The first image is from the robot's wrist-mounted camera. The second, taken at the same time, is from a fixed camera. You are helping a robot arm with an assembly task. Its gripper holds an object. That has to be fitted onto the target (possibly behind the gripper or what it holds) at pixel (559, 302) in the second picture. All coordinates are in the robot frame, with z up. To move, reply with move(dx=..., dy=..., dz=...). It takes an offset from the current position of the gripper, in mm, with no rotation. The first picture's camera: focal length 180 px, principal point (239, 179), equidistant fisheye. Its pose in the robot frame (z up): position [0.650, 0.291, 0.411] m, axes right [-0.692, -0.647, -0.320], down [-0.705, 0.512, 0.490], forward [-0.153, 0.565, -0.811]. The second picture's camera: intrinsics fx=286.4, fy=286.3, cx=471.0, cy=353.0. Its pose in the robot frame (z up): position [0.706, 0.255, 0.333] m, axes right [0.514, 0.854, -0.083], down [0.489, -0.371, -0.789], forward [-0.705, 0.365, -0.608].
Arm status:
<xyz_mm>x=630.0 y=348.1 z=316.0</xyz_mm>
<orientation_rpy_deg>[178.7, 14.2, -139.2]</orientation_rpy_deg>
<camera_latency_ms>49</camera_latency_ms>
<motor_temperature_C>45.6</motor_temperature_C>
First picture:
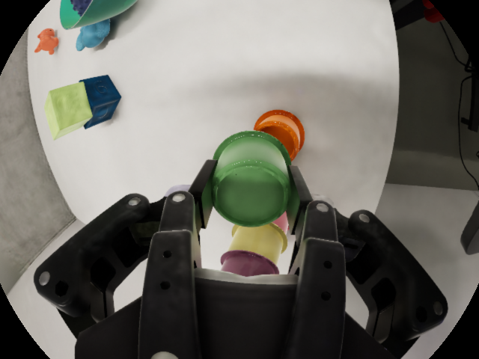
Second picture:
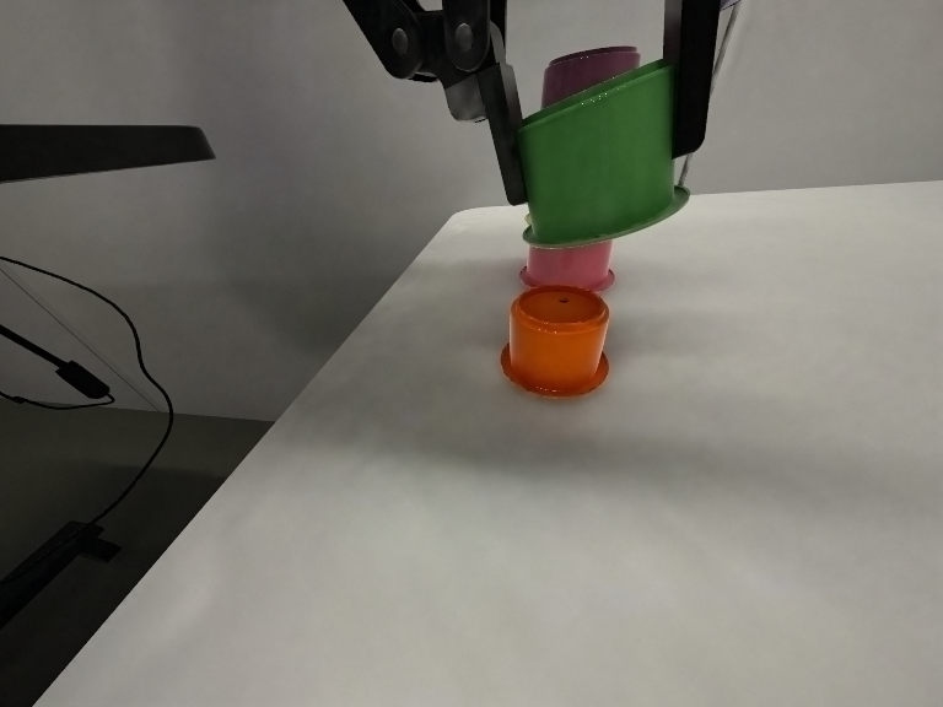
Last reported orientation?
[178.7, 14.2, -139.2]
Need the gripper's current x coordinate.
630.0
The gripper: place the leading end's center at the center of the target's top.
move(dx=-2.5, dy=-12.1, dz=-31.2)
